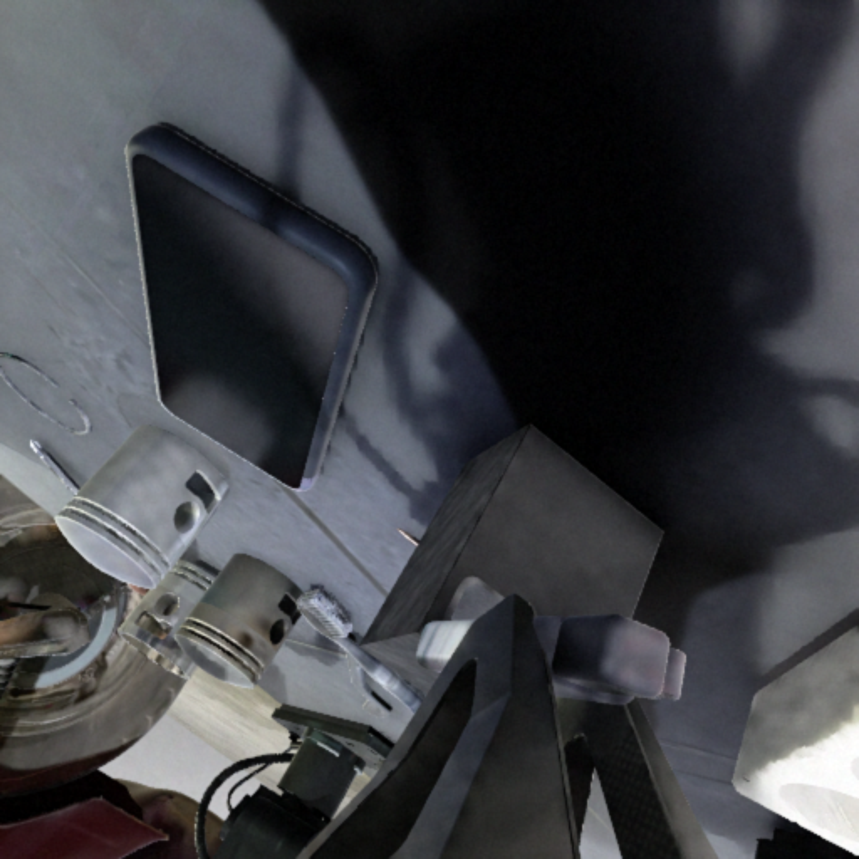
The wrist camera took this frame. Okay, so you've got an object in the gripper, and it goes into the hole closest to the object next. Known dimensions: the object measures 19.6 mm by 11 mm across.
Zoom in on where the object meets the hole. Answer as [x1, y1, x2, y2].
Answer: [270, 399, 730, 859]
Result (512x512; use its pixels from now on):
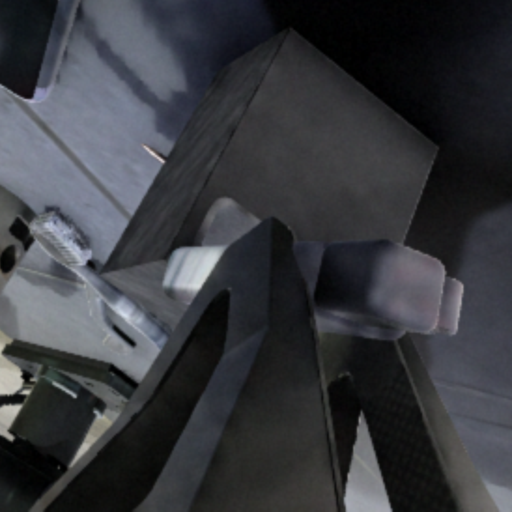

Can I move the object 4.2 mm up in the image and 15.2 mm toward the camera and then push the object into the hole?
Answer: Not yet. That move goes the wrong way. Tilt the object's tail end 4 degrees up in the image and 4 degrees away from the camera, pivoting on its leading end. Roll it 15 degrees clockwise, as seen from its tail end. Shift the object 4.2 mm up in the image and 15.2 mm away from the camera. Then guide it straight in.

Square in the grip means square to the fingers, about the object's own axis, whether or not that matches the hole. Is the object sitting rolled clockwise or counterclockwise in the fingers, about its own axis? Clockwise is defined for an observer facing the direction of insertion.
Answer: counterclockwise

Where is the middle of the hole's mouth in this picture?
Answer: [249, 254]

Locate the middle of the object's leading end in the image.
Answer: [202, 283]

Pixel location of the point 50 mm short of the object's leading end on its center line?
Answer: [324, 289]

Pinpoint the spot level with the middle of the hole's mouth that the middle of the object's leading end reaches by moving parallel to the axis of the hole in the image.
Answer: [195, 284]

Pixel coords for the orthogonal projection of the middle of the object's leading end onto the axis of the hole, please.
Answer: [256, 253]
